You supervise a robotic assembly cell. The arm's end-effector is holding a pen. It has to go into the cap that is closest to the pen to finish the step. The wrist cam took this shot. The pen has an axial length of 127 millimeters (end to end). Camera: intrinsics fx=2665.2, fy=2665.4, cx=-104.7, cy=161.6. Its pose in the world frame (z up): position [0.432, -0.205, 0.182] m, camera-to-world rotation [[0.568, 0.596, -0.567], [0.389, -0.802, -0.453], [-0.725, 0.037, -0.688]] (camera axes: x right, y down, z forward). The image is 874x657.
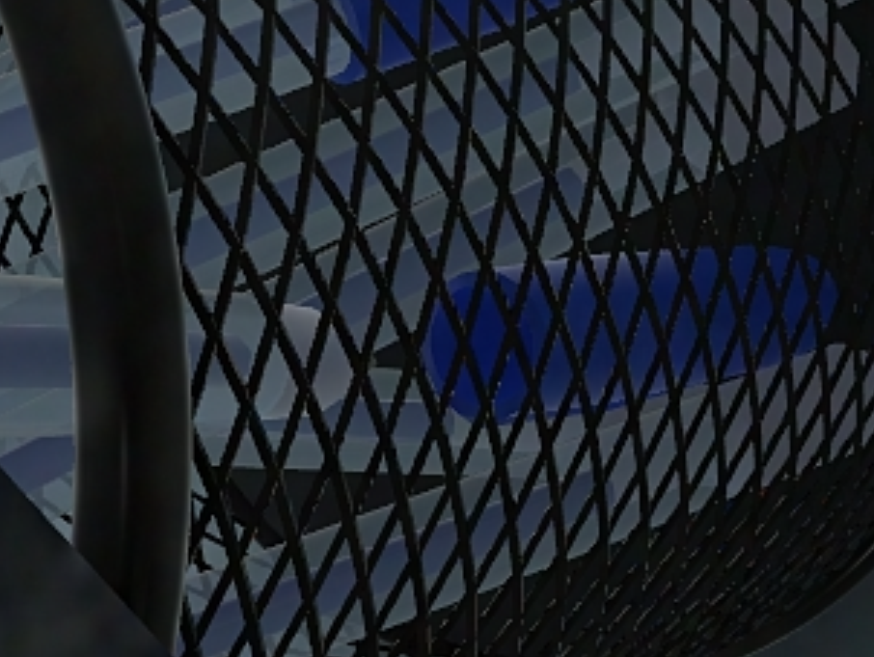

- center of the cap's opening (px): (481, 345)
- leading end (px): (372, 362)
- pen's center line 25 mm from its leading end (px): (225, 359)
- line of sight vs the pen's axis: 18°
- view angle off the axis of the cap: 35°
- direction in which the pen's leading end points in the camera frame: [0.48, 0.07, 0.88]
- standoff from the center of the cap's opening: 2.8 mm
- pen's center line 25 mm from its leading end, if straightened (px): (107, 401)
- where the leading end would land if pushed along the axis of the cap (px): (398, 358)
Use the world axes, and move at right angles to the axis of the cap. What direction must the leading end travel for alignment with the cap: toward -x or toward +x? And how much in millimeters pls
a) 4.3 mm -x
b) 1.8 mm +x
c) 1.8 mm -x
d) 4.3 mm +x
d
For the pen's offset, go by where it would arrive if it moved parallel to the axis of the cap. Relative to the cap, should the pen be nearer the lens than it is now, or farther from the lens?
Nearer
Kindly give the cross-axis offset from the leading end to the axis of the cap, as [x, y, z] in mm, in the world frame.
[4.3, 4.7, 0.0]
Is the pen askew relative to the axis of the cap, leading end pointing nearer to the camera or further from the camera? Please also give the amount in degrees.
19° further
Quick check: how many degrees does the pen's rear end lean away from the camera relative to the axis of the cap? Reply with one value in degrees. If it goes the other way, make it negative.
-19
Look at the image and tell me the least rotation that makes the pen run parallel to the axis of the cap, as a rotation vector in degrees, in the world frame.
[16, -11, 0]
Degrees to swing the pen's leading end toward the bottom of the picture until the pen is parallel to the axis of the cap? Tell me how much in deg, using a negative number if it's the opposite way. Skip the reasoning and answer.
-3
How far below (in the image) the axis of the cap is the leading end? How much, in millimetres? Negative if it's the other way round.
0.1
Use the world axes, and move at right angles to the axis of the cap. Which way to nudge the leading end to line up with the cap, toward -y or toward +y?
+y
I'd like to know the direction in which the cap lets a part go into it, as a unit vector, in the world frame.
[0.00, 0.00, -1.00]
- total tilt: 19°
